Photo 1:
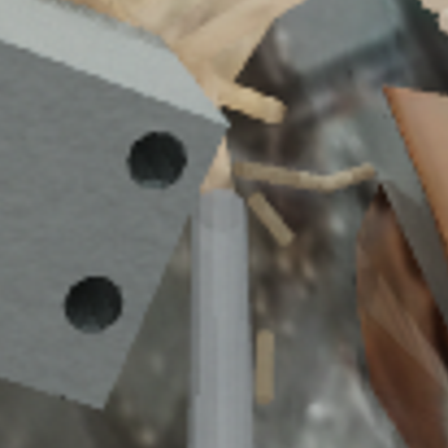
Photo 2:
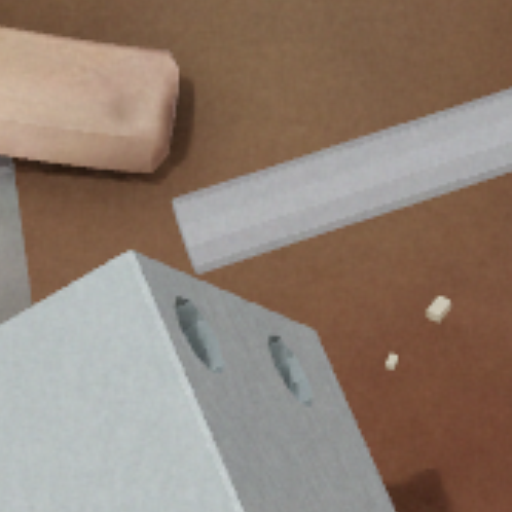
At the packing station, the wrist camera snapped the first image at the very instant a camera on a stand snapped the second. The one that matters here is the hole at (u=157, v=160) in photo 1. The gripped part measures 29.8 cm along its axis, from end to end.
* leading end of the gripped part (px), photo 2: (183, 237)

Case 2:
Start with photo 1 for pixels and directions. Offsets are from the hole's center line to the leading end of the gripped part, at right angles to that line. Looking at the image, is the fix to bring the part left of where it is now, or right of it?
The fix is to bring it left.

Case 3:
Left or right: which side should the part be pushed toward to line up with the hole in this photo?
left

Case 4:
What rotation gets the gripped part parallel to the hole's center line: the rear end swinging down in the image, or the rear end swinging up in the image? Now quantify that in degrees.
up, 14.6 degrees

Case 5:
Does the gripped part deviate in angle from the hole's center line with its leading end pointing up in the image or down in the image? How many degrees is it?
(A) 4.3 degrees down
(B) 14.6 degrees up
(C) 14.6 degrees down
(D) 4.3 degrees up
B

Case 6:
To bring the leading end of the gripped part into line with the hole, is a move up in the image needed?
yes

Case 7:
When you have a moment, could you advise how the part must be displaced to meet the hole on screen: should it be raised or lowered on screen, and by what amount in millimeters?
Raised, 6.9 mm
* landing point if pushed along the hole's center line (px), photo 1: (217, 206)
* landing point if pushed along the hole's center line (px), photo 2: (171, 244)
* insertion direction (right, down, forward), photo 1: [-0.25, -0.21, 0.94]
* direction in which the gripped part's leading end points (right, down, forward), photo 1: [-0.03, -0.46, 0.89]
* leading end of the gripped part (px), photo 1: (219, 210)
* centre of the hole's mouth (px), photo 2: (199, 335)
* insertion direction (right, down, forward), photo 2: [-0.85, 0.46, 0.26]

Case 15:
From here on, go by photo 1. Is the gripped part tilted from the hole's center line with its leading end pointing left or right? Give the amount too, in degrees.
right, 12.6 degrees
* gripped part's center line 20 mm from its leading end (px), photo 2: (392, 168)
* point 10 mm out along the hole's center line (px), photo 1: (172, 186)
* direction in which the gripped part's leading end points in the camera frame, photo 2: [-0.95, 0.31, -0.02]
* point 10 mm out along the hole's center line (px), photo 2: (293, 281)
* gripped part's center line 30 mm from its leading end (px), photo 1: (220, 360)

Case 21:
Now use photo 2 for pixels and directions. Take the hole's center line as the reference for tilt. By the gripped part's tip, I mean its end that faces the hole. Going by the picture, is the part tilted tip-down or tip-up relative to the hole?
tip-up

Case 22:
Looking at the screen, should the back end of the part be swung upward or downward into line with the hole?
upward
